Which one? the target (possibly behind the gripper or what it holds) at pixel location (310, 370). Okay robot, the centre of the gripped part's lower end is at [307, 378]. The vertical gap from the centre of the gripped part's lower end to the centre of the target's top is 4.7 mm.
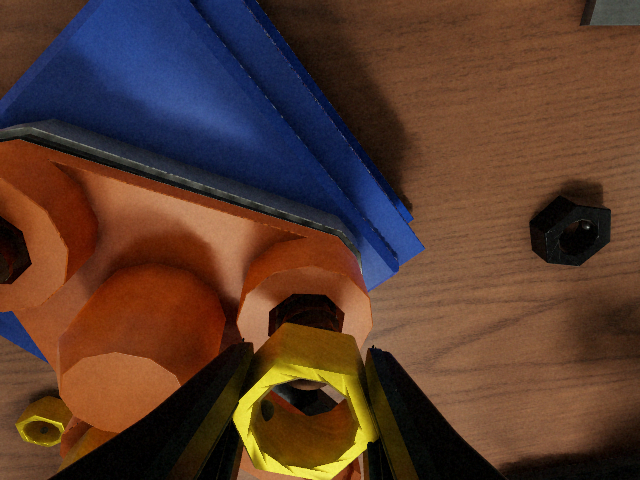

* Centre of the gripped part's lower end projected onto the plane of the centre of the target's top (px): [306, 364]
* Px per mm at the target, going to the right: 3.7
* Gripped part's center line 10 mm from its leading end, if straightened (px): [310, 412]
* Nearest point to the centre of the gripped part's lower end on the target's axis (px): [311, 384]
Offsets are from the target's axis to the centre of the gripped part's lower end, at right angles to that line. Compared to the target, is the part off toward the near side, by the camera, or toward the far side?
Toward the near side, 2 mm.
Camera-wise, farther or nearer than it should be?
Nearer
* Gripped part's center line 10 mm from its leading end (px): [305, 405]
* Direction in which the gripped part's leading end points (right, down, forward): [0.02, -0.27, 0.96]
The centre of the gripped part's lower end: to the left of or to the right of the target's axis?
Left
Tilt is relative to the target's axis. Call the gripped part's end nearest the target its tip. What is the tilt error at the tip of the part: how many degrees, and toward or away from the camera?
12° away from the camera
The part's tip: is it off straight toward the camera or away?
Away, by 12°.
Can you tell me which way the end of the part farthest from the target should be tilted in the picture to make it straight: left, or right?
Right
